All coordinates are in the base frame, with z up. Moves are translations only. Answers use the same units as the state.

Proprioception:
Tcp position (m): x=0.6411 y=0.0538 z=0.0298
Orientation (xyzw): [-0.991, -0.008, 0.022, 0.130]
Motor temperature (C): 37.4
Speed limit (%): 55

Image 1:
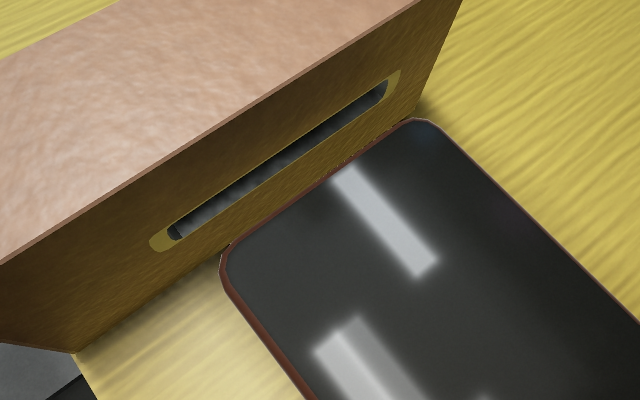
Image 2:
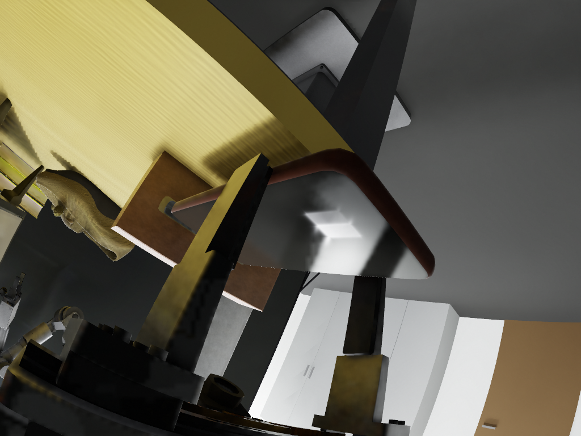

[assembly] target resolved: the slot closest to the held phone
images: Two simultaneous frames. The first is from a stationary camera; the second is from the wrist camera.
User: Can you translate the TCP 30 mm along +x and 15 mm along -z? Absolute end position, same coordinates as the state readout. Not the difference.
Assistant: x=0.6711 y=0.0538 z=0.0148
